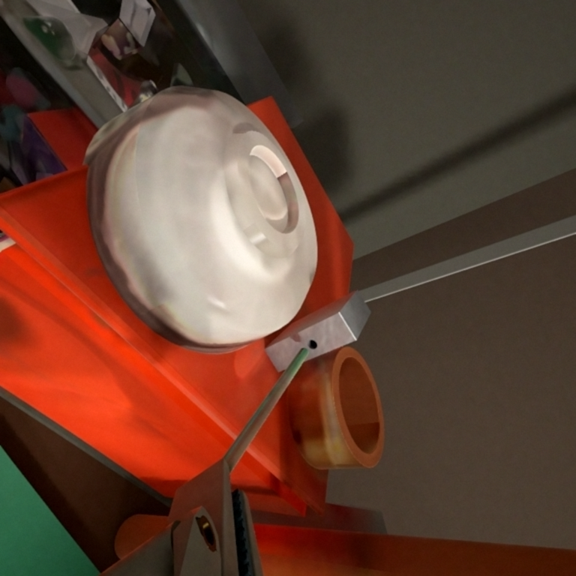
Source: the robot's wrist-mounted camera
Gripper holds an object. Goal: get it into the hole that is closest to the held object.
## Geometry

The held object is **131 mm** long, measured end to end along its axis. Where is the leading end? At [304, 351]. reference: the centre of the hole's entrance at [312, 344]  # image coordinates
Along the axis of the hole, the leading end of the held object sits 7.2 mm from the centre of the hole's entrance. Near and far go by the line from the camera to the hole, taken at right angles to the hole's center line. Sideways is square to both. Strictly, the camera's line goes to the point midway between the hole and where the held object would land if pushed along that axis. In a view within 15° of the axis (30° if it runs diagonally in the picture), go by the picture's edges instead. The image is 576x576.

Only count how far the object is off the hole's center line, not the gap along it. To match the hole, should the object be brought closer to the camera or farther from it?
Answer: Closer

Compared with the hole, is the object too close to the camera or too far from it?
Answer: Too far

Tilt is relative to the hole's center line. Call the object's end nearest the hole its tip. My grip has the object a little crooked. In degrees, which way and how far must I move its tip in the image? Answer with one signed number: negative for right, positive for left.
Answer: -3°

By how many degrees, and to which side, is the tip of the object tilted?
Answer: 3° to the left
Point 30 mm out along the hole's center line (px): [295, 365]
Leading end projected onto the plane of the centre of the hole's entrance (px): [308, 346]
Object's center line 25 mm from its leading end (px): [290, 371]
